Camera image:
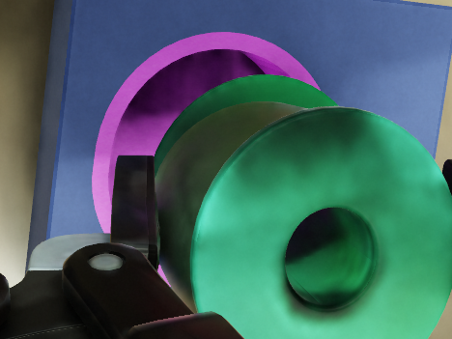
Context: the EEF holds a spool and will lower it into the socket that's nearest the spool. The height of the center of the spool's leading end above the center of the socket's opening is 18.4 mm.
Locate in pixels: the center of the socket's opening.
[217, 164]
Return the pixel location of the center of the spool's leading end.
[258, 195]
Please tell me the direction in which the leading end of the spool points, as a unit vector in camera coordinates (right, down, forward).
[-0.23, -0.14, 0.96]
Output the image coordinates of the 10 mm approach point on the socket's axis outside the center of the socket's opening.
[231, 175]
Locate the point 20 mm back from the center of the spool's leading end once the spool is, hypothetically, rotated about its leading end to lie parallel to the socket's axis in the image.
[296, 224]
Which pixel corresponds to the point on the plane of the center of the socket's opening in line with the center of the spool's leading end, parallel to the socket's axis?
[230, 174]
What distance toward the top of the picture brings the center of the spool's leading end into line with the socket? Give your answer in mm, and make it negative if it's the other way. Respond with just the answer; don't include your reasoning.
+2.4
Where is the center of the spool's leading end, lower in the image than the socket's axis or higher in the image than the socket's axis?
lower
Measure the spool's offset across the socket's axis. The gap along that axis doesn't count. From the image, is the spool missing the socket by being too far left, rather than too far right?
No
